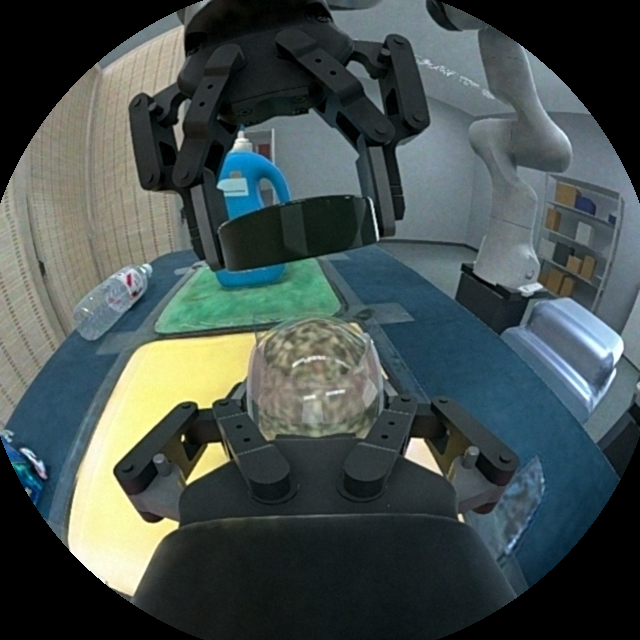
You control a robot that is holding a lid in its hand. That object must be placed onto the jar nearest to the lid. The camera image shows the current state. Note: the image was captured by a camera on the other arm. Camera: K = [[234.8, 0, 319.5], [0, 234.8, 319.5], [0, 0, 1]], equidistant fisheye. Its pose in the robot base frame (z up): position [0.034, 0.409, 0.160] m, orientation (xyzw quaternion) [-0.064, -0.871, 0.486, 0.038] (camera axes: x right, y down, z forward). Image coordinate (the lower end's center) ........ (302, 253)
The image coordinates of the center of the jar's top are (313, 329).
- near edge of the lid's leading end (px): (296, 261)
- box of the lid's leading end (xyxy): [227, 240, 378, 273]
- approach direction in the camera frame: [0.00, 0.85, 0.53]
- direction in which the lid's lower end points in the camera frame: [0.18, 0.92, 0.35]
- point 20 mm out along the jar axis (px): (313, 294)
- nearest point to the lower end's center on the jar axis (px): (312, 251)
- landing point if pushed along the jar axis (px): (305, 332)
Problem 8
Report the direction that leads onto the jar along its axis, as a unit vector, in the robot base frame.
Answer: [0.00, 0.00, -1.00]
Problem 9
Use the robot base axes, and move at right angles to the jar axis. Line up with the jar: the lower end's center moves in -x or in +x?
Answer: -x
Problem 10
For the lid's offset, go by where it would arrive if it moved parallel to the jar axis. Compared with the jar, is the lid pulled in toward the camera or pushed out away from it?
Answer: Pulled in
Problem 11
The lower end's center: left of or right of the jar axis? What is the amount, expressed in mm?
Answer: 4.4 mm left
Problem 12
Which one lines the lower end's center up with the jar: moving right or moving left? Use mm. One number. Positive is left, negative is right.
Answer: -4.4
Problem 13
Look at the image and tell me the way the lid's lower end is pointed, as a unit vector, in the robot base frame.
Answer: [-0.15, 0.21, -0.97]
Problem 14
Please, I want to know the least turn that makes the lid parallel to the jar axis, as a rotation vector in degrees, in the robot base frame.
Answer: [-12, -9, 0]
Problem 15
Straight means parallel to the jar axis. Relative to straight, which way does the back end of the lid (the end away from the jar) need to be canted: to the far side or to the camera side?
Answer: Camera side
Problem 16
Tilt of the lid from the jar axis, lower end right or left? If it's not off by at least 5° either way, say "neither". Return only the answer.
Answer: right
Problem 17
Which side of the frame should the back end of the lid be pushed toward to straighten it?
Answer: Right
